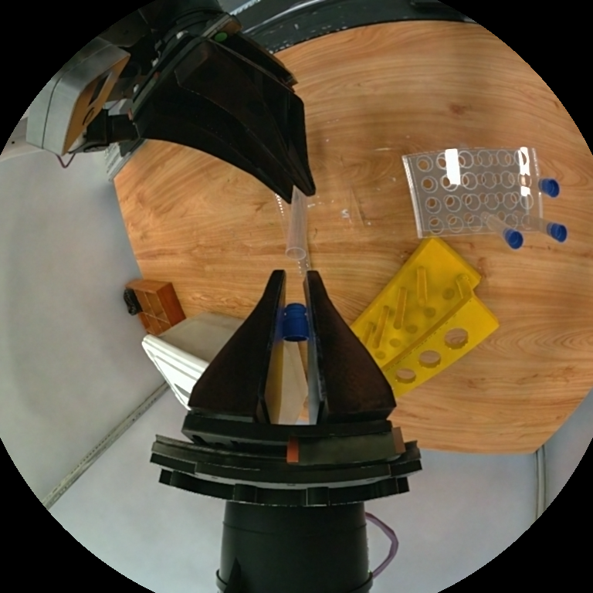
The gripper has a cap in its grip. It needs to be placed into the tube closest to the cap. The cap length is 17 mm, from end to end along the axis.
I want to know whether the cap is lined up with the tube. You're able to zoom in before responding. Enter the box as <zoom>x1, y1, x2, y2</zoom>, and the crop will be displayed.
<zoom>240, 210, 390, 360</zoom>
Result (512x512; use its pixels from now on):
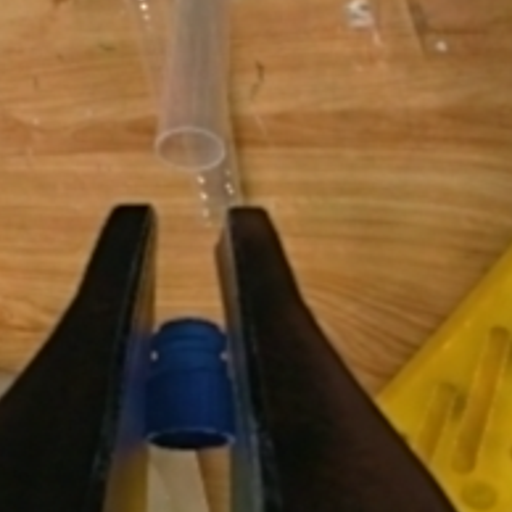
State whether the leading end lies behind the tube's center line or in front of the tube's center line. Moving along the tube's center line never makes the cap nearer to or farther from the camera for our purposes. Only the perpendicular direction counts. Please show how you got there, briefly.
Leading end at x=189, y=329, tube at x=190, y=150
Gap along the axis ≈ 35.2 mm
Pushed straight in, it lands at x=202, y=135
Its miss has a component of 15.5 px toward the viewer
Scale that way ≈ 3.49 px/mm
Offset = 15.5 / 3.49 = 4.4 mm
Final answer: in front
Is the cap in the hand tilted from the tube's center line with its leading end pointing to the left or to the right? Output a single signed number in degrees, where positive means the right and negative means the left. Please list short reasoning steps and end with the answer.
Leading end at x=189, y=329
10 mm back along its center line: x=189, y=394
If it were straight, that would be at x=184, y=394
The difference has a component of 4.9 px to the right
At about 7.09 px/mm, that's 4.9 / 7.09 = 0.7 mm
Its rear end leans asin(0.7 / 10) = 4° that way, so its leading end points to the left
Final answer: -4
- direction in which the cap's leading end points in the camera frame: [-0.01, -0.91, 0.42]
